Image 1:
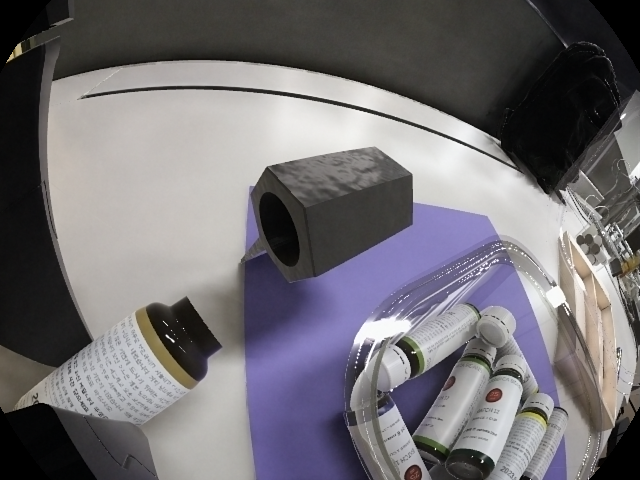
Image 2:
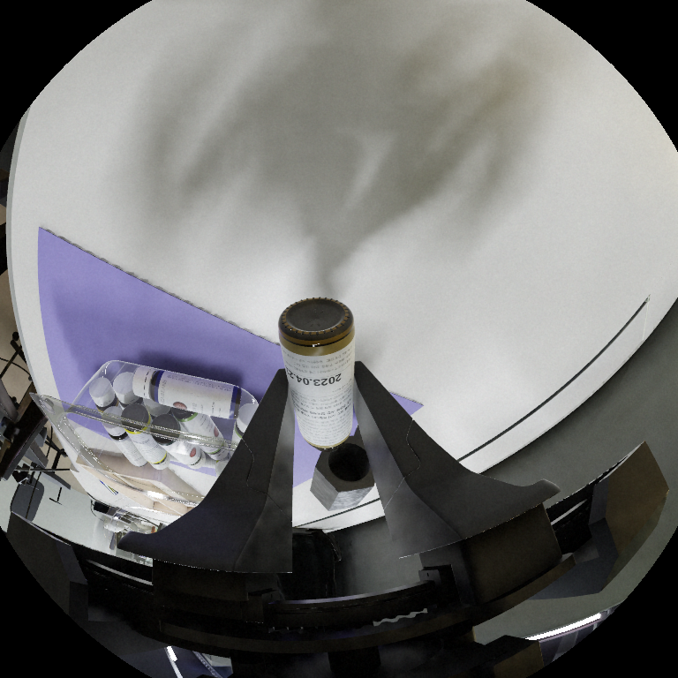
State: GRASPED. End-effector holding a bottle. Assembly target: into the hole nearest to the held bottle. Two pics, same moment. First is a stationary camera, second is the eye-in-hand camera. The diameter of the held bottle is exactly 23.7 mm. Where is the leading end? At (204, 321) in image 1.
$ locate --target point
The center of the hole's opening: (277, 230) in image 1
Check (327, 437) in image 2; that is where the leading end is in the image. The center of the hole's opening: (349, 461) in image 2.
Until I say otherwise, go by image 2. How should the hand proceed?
Tilt the bottle's back end 10.0° to the right, pivoting on its leading end. Shift the bottle 15.8 mm to the right and 7.2 mm away from the viewer. Then slide it straight in.
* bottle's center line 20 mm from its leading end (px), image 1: (144, 363)
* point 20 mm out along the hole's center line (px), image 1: (219, 252)
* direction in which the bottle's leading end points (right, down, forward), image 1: [0.69, -0.49, 0.54]
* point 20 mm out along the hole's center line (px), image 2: (356, 447)
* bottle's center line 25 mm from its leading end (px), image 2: (323, 406)
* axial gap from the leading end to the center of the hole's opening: 32.5 mm
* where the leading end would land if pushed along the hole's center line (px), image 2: (320, 463)
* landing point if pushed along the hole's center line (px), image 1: (306, 272)
